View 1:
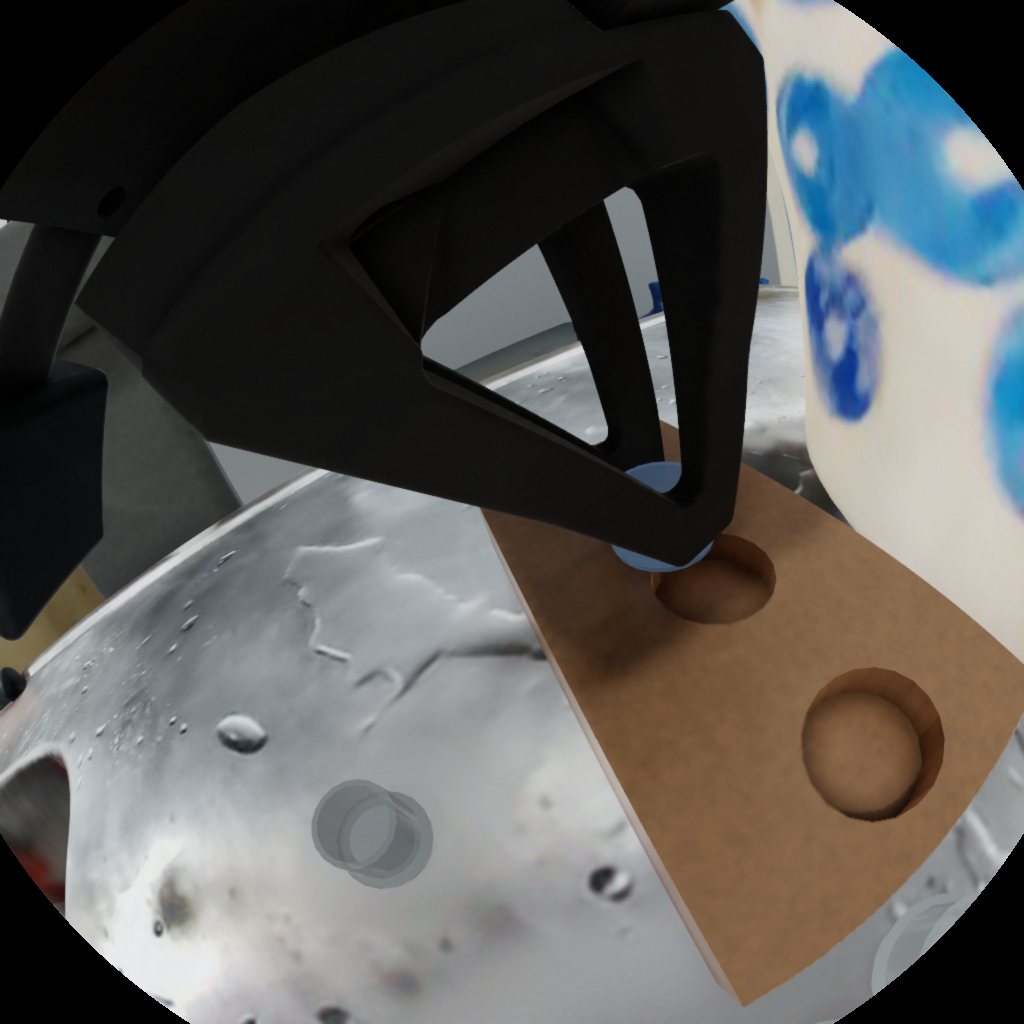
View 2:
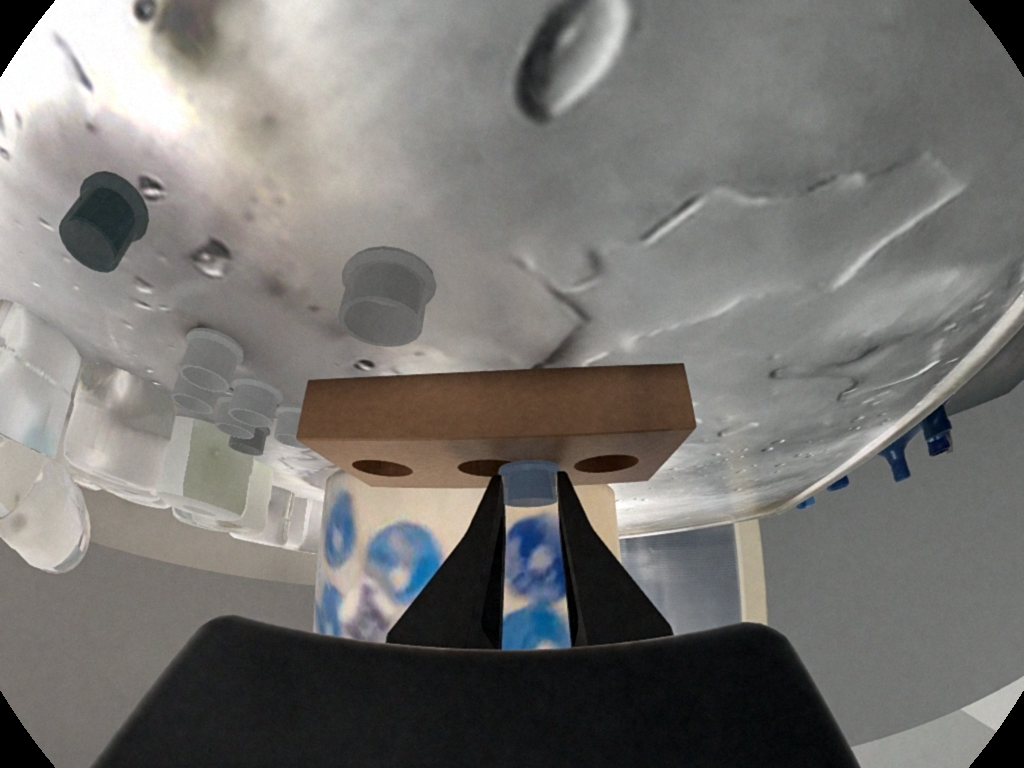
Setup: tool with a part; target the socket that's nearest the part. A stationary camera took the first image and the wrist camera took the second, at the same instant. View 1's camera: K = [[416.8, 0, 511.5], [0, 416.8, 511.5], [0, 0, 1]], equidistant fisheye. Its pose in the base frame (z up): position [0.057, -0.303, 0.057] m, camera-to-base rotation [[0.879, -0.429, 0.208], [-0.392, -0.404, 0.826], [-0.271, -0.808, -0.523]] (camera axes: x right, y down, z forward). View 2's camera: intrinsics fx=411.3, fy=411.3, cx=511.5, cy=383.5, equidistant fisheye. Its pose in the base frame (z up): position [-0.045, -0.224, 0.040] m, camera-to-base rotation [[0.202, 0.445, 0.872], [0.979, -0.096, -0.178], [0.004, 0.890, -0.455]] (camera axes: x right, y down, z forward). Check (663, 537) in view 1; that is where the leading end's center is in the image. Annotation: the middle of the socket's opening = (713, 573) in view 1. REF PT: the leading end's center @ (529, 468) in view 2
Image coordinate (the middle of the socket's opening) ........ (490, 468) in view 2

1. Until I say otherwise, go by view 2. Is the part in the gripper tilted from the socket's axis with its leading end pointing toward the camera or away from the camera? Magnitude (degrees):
0°
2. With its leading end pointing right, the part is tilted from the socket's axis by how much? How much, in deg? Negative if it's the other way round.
-1
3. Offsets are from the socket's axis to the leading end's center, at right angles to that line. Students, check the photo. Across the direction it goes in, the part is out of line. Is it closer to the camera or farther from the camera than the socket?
Closer
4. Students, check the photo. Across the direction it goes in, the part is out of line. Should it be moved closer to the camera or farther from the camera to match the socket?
Farther
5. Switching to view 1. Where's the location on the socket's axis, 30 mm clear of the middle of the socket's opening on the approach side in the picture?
(713, 430)
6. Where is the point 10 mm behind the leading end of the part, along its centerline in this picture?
(659, 497)
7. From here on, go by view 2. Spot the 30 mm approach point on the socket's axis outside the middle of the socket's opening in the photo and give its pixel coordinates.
(489, 547)
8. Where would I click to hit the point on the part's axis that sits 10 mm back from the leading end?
(530, 494)
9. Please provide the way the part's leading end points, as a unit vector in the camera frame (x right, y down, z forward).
[-0.02, -0.89, 0.46]
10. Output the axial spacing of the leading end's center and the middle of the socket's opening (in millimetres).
0.9 mm
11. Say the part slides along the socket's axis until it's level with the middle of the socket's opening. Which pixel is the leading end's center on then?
(529, 466)
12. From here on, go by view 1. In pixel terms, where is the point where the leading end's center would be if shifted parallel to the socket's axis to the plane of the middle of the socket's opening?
(663, 540)
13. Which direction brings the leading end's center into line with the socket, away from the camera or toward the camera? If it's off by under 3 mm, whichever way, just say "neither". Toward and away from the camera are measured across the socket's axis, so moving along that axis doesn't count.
toward
